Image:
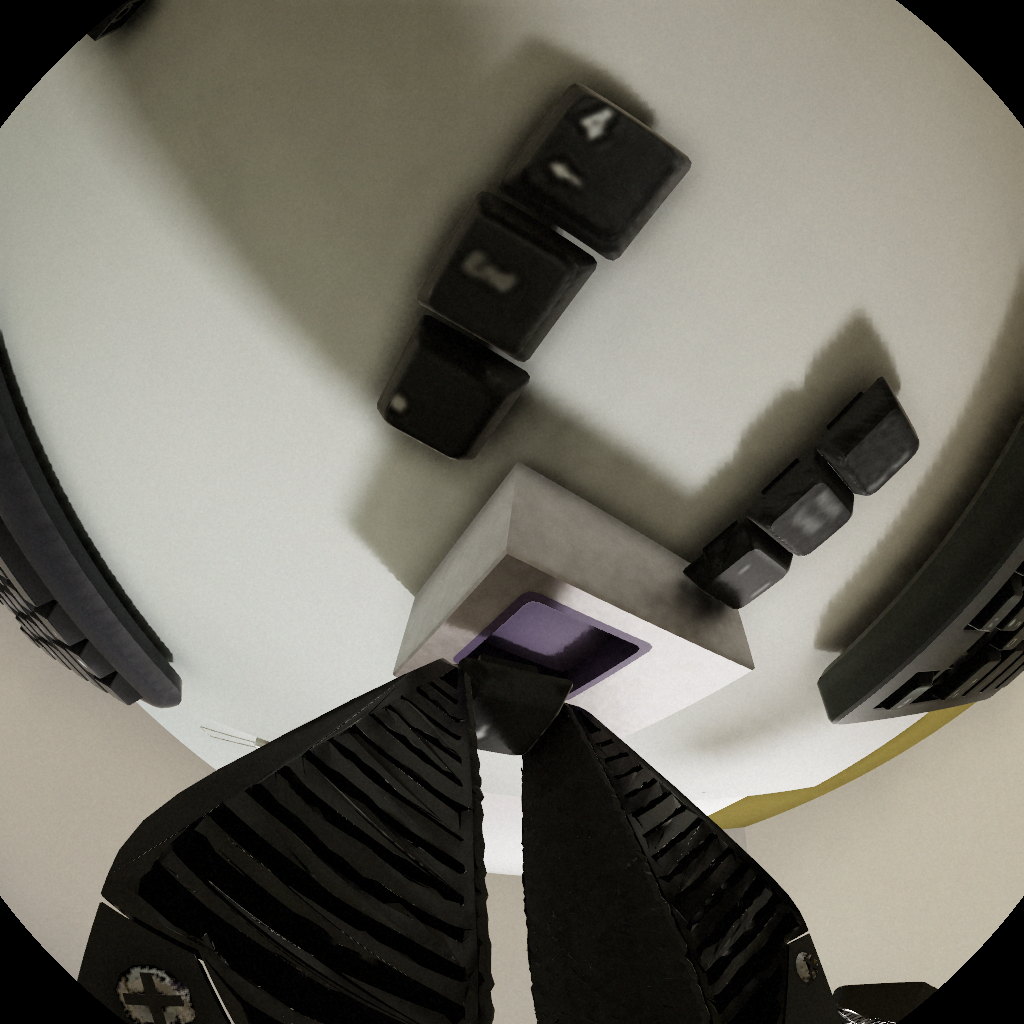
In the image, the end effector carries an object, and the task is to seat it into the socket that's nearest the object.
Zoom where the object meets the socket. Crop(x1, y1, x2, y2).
crop(290, 490, 710, 910)
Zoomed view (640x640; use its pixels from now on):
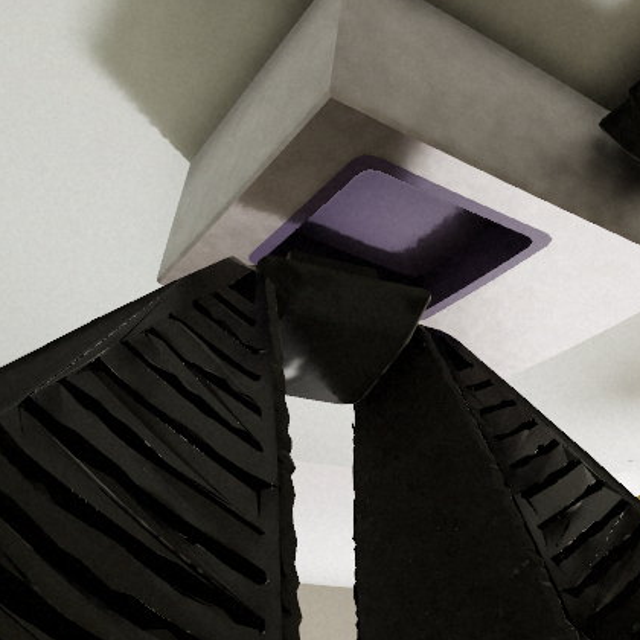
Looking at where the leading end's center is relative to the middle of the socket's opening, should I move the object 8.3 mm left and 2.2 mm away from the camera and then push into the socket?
Not yet. That move goes the wrong way. Tilt the object's tail end 7° left and 12° away from the camera, pivoting on its leading end. Turn it 11° clockwise, as seen from its tail end. Shift the object 8.3 mm right and 2.2 mm away from the camera. Then slide it straight in.
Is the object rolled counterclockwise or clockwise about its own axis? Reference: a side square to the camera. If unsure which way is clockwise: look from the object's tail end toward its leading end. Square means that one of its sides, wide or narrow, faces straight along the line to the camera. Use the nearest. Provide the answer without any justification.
clockwise
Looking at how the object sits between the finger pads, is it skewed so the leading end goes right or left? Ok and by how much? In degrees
1° left
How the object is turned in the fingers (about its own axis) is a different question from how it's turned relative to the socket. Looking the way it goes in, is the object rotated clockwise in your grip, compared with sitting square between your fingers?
No
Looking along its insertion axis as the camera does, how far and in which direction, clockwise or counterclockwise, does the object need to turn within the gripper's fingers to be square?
It needs to turn 10° clockwise in the fingers.
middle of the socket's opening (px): (395, 253)
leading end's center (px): (318, 288)
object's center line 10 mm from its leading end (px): (321, 362)
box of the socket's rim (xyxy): [261, 165, 538, 316]
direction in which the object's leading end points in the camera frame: [-0.04, -0.46, 0.89]
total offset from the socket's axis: 8.6 mm
